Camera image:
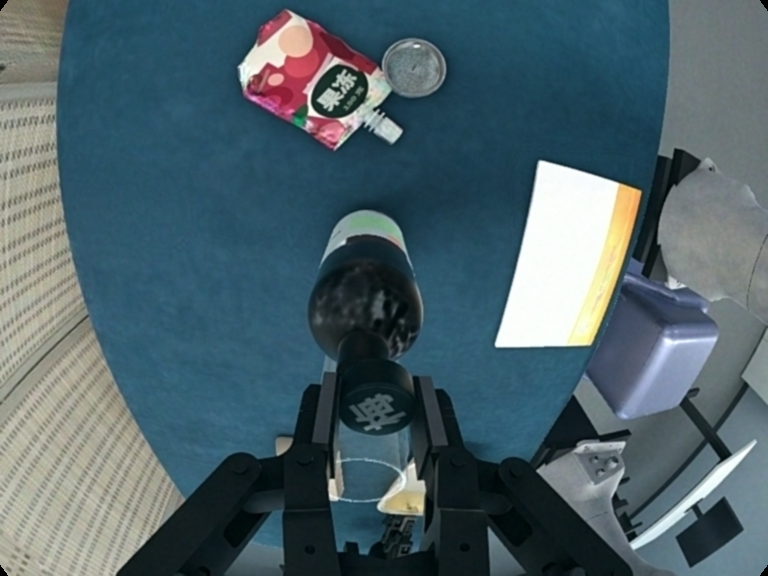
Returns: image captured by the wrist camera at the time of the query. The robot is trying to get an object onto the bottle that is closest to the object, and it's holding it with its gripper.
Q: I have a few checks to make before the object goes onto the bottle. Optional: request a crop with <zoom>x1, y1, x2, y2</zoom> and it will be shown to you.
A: <zoom>300, 320, 440, 460</zoom>
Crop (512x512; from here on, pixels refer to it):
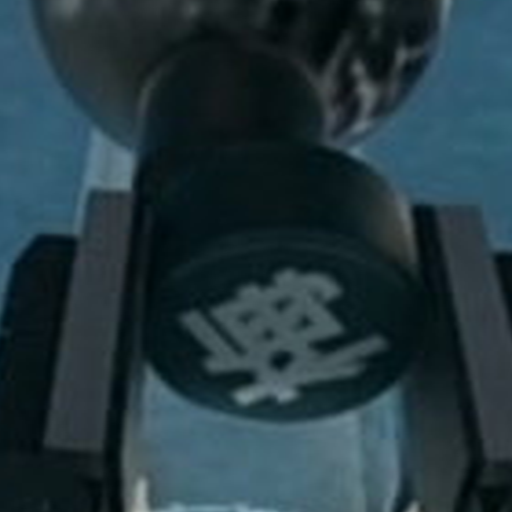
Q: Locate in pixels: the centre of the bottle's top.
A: (232,204)
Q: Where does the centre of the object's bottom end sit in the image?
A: (279,244)
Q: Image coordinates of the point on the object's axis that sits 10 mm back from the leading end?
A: (281,307)
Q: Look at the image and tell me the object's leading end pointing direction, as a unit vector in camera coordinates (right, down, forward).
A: [-0.04, -0.43, 0.90]
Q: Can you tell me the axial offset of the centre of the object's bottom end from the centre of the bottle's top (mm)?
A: 8.6 mm
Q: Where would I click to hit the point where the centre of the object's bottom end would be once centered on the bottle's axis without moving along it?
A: (231,255)
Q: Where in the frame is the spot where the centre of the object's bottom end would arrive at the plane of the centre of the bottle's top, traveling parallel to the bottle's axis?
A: (277,193)
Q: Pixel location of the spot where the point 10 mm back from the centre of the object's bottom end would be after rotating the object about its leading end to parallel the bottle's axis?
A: (281,309)
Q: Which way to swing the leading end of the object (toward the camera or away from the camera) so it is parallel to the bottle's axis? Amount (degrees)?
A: Toward, 2°
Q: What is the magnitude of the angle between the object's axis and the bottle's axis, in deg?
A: 2°
